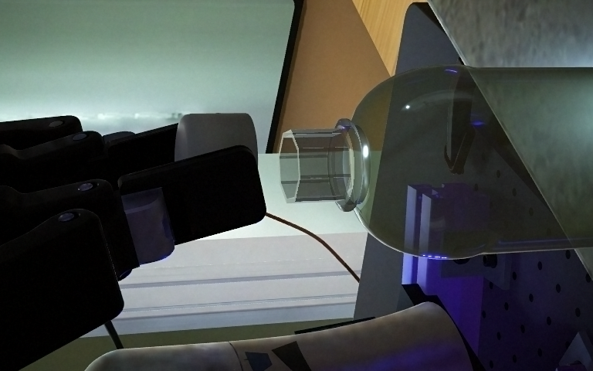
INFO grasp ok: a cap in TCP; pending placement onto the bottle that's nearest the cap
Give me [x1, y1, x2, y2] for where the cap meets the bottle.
[170, 60, 340, 230]
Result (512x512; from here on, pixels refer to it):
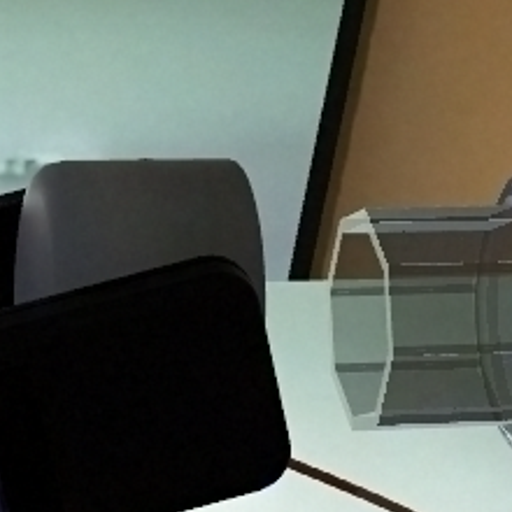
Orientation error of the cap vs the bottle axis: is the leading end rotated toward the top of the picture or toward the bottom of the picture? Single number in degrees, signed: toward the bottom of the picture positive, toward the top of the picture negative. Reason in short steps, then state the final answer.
Leading end at (231, 303)
10 mm back along its center line: (129, 303)
If it were straight, that would be at (130, 306)
The difference has a component of 2.9 px toward the top of the picture
At about 10.43 px/mm, that's 2.9 / 10.43 = 0.3 mm
Its back end leans asin(0.3 / 10) = 2° that way, so its leading end points toward the bottom of the picture
Final answer: +2
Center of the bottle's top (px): (357, 320)
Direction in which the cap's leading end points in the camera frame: [0.96, -0.01, 0.28]
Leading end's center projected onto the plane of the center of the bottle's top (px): (358, 300)
